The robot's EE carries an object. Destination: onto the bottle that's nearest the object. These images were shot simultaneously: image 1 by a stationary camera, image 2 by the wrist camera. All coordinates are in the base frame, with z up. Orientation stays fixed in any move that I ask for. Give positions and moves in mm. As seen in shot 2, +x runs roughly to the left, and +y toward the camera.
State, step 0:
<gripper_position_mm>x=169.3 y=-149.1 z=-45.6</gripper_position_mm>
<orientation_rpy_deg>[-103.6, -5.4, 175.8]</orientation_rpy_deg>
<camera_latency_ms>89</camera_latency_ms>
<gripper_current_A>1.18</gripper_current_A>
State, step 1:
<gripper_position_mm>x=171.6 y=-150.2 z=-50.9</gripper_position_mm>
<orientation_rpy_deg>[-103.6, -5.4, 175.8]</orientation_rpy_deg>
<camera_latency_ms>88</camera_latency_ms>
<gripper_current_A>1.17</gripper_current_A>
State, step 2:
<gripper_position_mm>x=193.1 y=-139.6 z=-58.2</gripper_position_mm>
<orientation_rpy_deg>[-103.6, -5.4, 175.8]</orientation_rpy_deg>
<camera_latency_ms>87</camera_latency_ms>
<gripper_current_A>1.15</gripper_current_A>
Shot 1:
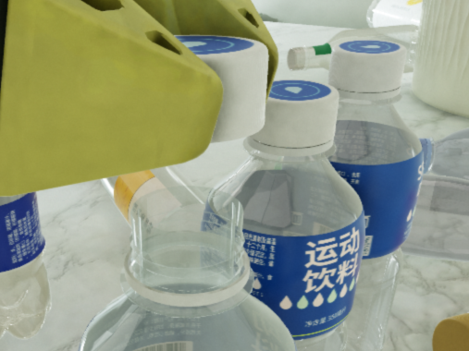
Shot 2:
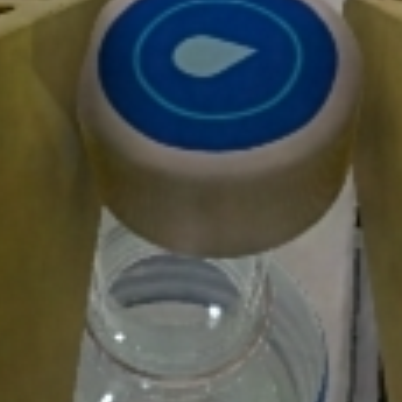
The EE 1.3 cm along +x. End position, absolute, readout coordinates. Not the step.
x=206.1 y=-139.6 z=-58.2
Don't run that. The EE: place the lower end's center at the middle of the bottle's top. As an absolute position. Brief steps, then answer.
Now at x=193.1 y=-139.6 z=-58.2
Move by x=4.7 y=2.1 z=-22.7
x: 193.1 + 4.7 = 197.8
y: -139.6 + 2.1 = -137.5
z: -58.2 - 22.7 = -80.9
=> x=197.8 y=-137.5 z=-80.9
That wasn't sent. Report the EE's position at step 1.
x=171.6 y=-150.2 z=-50.9
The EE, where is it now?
x=193.1 y=-139.6 z=-58.2
